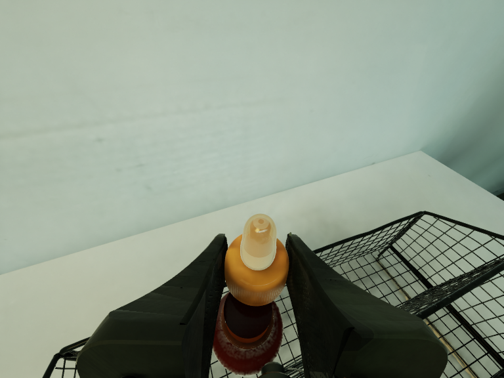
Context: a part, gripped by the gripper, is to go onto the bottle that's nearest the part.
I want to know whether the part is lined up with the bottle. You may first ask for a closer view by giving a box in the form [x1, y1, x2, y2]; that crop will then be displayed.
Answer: [130, 180, 320, 370]
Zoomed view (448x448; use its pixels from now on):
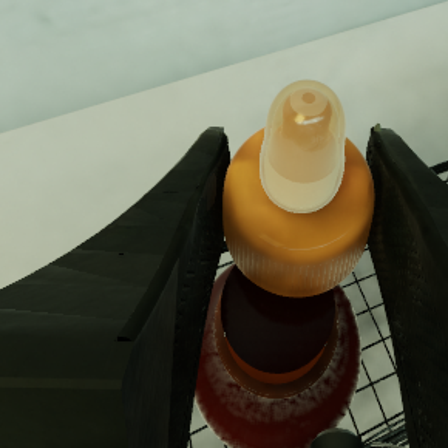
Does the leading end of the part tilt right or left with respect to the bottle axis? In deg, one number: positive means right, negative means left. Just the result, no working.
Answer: 0
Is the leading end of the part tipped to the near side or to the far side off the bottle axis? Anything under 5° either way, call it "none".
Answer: none
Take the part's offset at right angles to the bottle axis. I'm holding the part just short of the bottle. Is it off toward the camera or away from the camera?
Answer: It's off away from the camera.
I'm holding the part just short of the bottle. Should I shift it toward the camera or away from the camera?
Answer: I should shift it toward the camera.
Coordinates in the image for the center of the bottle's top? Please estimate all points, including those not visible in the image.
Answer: (277, 302)
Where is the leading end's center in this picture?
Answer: (295, 217)
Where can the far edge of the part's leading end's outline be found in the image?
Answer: (299, 152)
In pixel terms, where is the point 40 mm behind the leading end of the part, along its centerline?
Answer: (302, 119)
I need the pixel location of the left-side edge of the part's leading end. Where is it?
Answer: (224, 212)
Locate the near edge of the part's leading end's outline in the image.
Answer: (291, 298)
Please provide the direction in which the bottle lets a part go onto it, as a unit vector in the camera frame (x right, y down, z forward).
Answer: [-0.02, 0.69, 0.72]
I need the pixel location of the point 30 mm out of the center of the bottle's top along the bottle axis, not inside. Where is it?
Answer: (278, 256)
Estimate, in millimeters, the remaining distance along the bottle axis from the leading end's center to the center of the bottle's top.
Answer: Can't tell exactly when looking along the axis: probably 2 to 15 mm. A look from the side would help.
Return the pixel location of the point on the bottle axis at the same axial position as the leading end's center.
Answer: (278, 294)
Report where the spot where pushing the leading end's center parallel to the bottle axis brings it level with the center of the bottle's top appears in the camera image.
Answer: (294, 228)
